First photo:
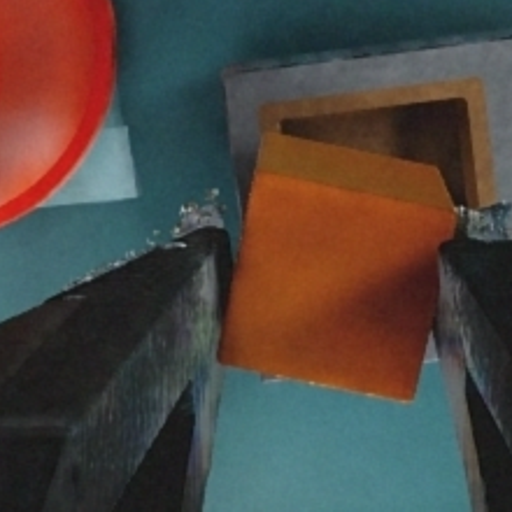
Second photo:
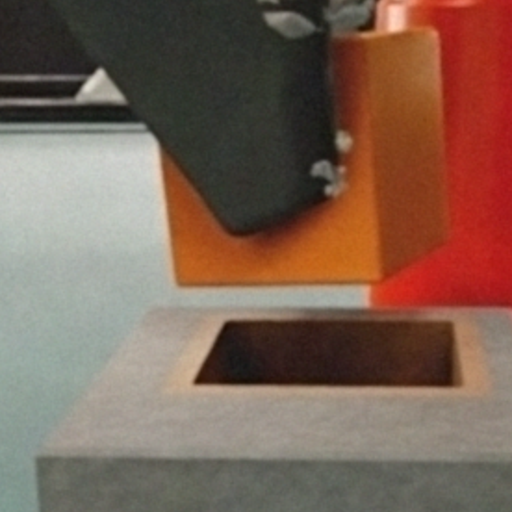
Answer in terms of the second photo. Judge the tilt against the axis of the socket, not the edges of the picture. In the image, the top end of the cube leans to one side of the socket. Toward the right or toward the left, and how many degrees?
Toward the left, 5°
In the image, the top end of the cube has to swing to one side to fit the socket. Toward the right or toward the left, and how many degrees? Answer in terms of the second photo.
Toward the right, 5°
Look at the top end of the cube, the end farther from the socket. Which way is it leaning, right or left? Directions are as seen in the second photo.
Left
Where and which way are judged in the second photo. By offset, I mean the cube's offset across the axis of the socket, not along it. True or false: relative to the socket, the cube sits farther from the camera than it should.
True
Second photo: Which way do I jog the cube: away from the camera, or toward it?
toward
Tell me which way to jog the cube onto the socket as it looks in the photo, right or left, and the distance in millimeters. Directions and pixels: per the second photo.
Right, 1.5 millimeters
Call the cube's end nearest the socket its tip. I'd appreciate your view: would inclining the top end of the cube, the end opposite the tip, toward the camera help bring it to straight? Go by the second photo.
Yes
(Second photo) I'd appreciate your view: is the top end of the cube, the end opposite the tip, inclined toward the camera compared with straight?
No
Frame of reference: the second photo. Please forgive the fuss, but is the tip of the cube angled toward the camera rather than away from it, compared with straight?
Yes
